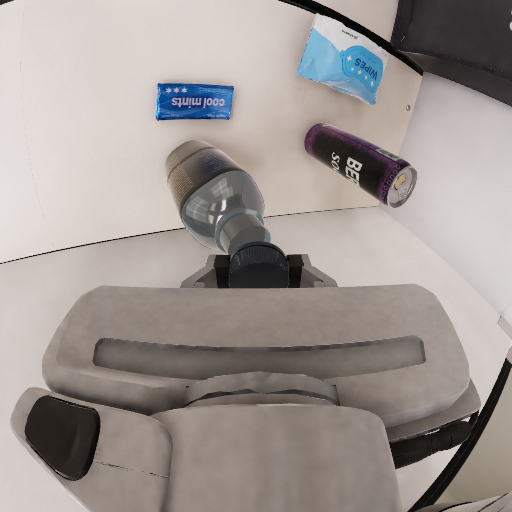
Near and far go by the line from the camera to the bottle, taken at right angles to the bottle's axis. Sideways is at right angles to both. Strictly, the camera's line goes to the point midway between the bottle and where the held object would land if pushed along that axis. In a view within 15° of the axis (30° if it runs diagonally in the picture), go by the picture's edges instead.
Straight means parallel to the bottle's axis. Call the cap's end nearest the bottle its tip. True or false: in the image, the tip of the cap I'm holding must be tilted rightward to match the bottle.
False
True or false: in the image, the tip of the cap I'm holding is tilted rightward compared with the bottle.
True
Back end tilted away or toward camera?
toward
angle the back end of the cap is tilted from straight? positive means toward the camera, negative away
+16°
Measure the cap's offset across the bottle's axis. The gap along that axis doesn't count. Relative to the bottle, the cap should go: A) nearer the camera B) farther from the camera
A
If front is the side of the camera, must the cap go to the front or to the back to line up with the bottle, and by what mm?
To the front, 7.1 mm.
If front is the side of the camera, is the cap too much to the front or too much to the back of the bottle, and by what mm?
Too much to the back, 7.1 mm.
